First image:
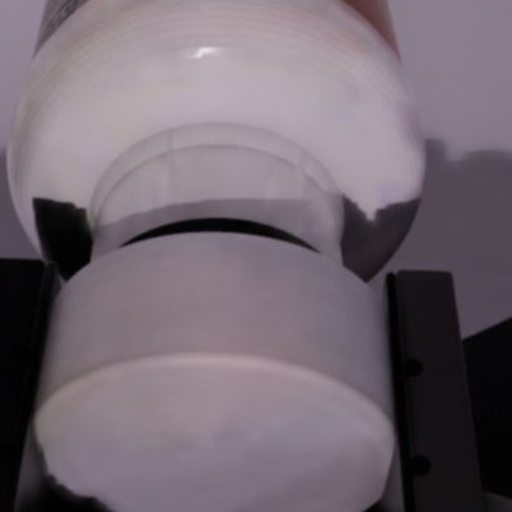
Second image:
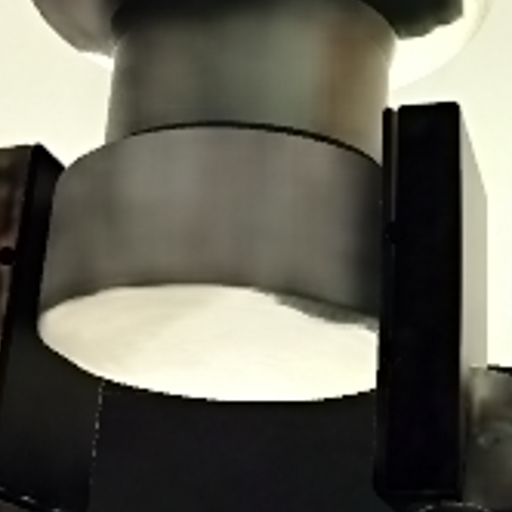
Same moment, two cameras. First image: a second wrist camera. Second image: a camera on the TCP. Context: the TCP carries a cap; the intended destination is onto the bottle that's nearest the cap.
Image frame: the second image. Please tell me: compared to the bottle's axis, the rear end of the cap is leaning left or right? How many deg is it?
0 degrees
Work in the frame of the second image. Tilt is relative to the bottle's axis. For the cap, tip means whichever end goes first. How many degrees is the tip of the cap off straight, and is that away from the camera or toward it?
6°, away from the camera
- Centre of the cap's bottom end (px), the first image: (220, 346)
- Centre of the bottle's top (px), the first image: (216, 316)
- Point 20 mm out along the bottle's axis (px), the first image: (216, 457)
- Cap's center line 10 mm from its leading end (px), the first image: (216, 421)
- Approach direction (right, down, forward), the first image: [-0.01, -0.70, 0.71]
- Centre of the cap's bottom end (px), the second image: (236, 215)
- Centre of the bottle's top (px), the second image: (243, 176)
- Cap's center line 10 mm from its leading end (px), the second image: (230, 303)
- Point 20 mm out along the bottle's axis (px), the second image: (230, 358)
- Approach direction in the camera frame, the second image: [0.08, -0.96, 0.26]
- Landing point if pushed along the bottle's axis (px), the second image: (239, 176)
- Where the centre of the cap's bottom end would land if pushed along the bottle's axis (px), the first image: (219, 317)
